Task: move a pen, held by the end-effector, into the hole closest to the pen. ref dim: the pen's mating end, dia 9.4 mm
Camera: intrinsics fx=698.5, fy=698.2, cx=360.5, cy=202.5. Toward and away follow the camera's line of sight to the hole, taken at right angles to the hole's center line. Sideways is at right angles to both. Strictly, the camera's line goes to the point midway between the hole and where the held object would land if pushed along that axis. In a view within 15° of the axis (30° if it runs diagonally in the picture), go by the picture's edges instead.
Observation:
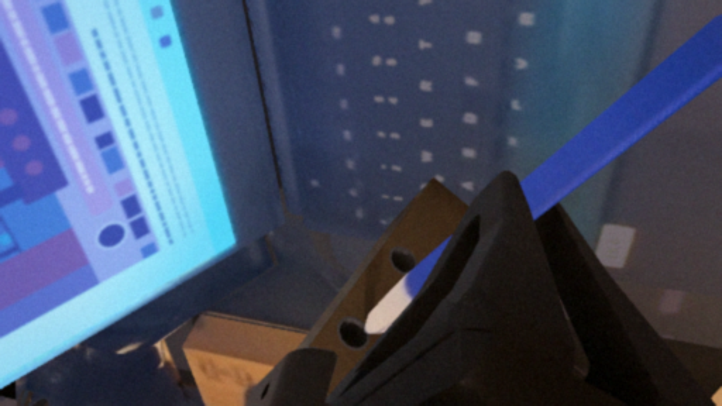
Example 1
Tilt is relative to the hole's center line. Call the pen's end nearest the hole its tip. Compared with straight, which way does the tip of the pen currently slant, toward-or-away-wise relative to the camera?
Away from the camera
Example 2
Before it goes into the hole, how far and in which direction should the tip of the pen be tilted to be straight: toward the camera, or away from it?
2° toward the camera
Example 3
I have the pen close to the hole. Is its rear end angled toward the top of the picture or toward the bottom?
Bottom
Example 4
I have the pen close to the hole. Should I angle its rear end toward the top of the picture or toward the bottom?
Top
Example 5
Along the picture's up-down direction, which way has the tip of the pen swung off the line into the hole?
Upward
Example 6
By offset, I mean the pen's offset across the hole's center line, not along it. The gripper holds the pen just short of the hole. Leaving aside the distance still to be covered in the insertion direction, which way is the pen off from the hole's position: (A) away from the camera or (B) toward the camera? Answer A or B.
A
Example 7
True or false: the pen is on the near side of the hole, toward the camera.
False
